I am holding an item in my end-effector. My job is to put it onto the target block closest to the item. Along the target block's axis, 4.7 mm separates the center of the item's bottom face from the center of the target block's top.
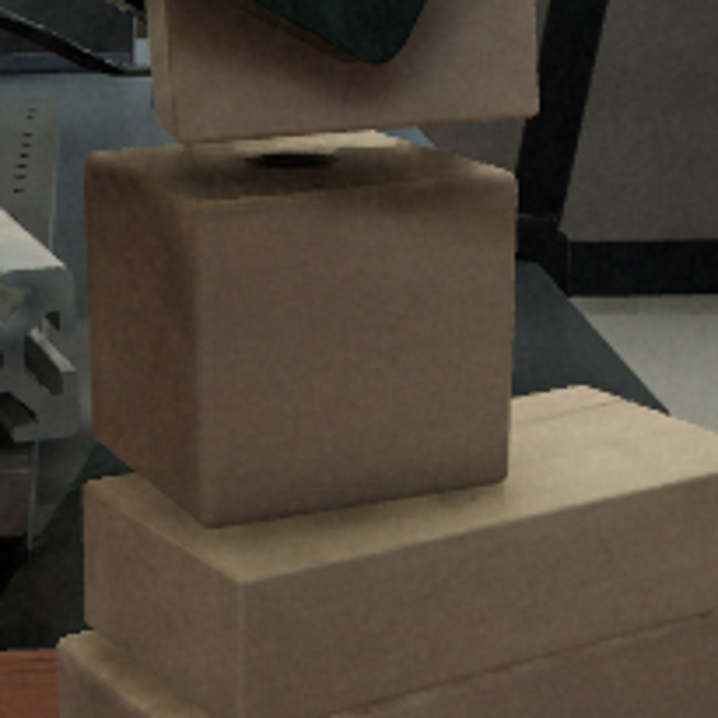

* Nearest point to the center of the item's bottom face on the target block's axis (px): [291, 107]
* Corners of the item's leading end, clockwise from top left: [152, 121], [461, 96], [544, 117], [176, 147]
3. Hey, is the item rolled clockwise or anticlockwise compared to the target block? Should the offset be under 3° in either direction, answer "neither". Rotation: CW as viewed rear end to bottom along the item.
Clockwise
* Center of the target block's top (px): [291, 159]
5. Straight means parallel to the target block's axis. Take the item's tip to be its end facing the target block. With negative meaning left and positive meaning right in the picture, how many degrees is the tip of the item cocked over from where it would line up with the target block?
3°
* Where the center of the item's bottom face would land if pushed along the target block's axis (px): [331, 173]
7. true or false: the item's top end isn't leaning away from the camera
false
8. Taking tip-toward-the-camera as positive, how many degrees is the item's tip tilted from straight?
4 degrees
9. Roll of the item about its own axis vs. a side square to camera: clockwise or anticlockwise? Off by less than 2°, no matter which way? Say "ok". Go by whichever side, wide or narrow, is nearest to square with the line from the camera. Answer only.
Anticlockwise
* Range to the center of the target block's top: 17.9 cm
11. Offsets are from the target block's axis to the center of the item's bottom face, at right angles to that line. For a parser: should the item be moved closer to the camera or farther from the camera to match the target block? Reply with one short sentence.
It should be moved farther from the camera.
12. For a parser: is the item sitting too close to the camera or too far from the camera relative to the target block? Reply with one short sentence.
It is too close to the camera.
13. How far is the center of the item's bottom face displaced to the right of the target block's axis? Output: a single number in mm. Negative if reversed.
3.6
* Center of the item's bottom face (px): [332, 119]
